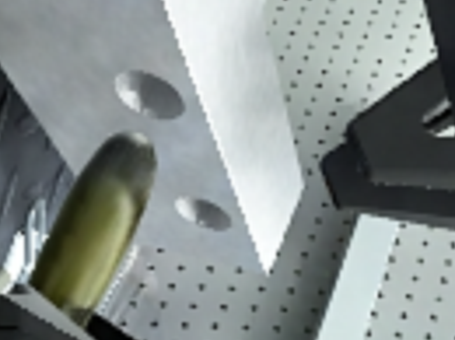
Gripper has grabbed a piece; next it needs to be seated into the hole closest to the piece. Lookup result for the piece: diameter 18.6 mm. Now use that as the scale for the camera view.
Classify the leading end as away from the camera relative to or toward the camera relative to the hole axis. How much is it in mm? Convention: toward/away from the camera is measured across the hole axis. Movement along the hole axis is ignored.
toward, 6 mm
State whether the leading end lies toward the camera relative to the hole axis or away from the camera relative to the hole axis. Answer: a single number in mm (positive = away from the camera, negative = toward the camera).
-6
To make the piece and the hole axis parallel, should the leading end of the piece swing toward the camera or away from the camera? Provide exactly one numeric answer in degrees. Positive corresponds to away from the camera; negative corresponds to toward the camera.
-2
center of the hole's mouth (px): [149, 96]
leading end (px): [135, 143]
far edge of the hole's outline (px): [141, 113]
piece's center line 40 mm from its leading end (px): [68, 282]
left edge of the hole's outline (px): [115, 79]
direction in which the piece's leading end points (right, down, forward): [0.41, -0.87, 0.29]
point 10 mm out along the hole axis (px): [134, 127]
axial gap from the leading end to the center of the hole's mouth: 17 mm
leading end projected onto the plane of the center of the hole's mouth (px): [161, 88]
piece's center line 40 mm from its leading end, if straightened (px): [67, 283]
